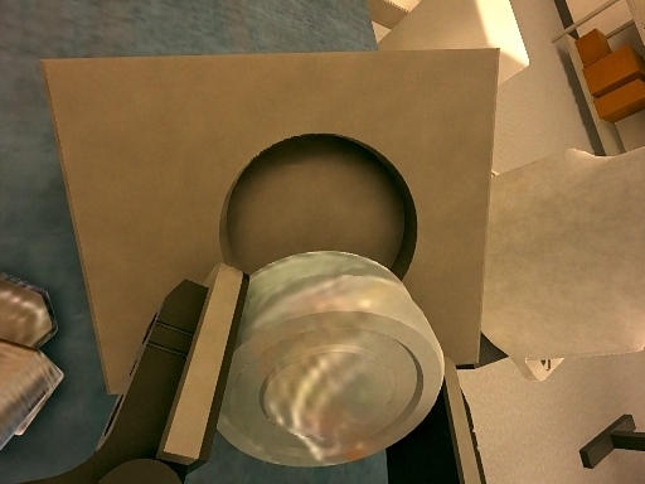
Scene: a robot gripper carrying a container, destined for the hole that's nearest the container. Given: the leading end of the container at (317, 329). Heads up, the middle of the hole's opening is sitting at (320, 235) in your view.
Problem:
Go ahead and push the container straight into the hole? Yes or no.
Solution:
No. Tilt the container's tail end 16° closer to the camera, pivoting on its leading end. Shift the container 6.4 mm right and 20.8 mm closer to the camera. Then push it straight in.
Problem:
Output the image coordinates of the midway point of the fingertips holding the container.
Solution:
(326, 343)
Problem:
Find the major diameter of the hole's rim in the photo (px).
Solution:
199
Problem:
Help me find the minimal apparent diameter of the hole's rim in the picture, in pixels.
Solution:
192
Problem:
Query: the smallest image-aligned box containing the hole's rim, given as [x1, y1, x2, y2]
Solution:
[219, 133, 417, 326]
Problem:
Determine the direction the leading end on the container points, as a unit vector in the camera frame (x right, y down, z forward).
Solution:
[-0.12, -0.51, 0.85]
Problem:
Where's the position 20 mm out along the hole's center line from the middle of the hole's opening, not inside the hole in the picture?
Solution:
(327, 255)
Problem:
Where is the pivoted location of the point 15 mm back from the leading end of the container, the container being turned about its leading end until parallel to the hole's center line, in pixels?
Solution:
(322, 359)
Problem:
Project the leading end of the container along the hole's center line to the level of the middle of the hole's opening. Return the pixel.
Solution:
(314, 306)
